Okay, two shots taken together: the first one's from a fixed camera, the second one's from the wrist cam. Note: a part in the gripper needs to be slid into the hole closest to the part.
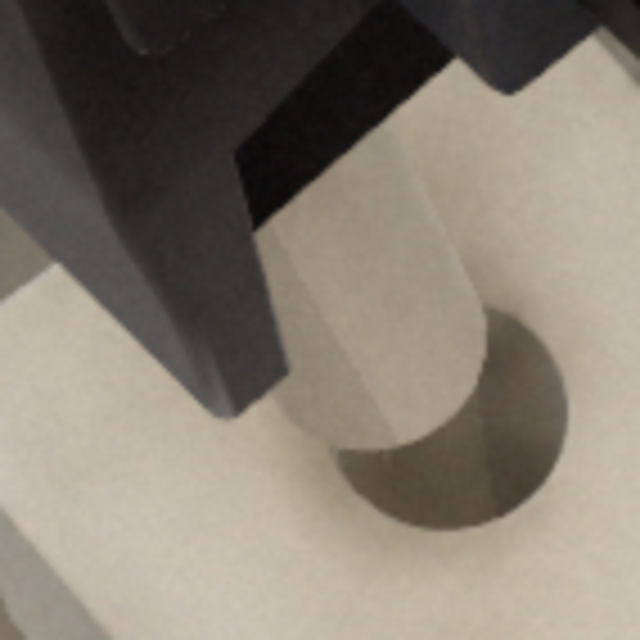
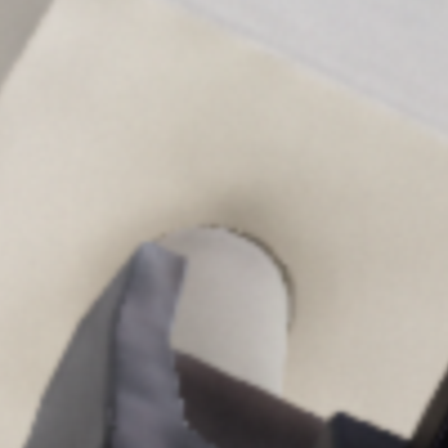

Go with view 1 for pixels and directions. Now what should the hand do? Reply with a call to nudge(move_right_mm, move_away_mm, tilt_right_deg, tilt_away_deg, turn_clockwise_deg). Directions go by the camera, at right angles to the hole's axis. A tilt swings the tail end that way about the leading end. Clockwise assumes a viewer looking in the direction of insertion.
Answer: nudge(2.2, -1.2, 7, 1, 0)
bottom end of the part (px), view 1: (375, 347)
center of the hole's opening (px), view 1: (448, 412)
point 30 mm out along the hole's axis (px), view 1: (381, 45)
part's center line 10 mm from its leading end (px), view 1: (315, 242)
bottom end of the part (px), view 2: (205, 302)
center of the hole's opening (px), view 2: (205, 306)
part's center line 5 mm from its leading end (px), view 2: (200, 338)
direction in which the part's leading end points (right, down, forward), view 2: [0.09, -0.28, 0.96]
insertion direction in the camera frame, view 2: [0.01, -0.38, 0.93]
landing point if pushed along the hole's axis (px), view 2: (203, 263)
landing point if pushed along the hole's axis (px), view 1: (385, 393)

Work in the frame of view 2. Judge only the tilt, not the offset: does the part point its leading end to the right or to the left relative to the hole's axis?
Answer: right

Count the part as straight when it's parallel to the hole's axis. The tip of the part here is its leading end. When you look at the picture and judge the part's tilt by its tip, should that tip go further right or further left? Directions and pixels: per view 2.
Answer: The tip should go further left.
